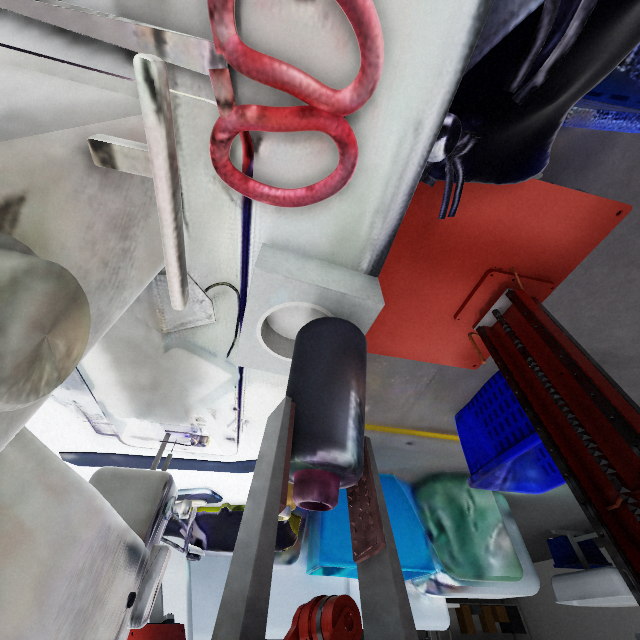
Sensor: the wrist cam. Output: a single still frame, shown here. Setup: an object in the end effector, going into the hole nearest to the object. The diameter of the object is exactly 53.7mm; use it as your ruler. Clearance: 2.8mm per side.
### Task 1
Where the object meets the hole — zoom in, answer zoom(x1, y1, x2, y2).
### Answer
zoom(130, 210, 460, 540)
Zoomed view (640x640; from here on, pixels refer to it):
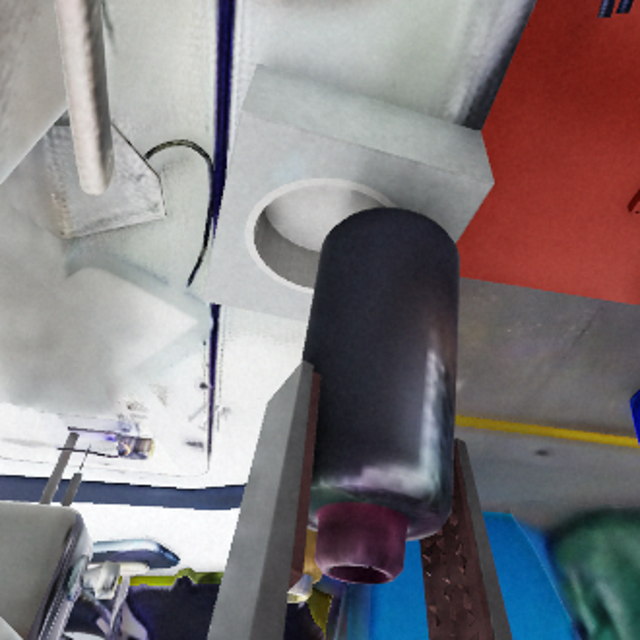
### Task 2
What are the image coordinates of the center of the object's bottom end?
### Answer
(390, 254)
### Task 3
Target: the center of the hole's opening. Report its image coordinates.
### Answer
(328, 243)
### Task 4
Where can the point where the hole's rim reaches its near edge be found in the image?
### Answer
(327, 184)
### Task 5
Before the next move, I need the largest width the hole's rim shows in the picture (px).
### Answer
150
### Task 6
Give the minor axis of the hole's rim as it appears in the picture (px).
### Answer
105
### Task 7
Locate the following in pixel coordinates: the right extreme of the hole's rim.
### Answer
(402, 245)
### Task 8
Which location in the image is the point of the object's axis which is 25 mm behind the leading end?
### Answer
(385, 305)
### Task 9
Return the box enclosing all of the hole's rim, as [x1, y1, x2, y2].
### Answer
[253, 185, 402, 291]
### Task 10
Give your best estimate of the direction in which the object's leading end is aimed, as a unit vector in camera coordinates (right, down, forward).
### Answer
[0.10, -0.67, 0.74]
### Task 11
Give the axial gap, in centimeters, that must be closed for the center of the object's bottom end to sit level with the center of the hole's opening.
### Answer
0.53 cm
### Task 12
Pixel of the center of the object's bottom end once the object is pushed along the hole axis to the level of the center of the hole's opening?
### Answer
(390, 244)
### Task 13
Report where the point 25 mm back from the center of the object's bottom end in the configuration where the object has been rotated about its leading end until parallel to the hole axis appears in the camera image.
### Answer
(391, 305)
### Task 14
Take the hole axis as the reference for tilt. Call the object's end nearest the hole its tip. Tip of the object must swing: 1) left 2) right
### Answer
1
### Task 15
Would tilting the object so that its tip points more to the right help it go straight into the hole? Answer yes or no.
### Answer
no
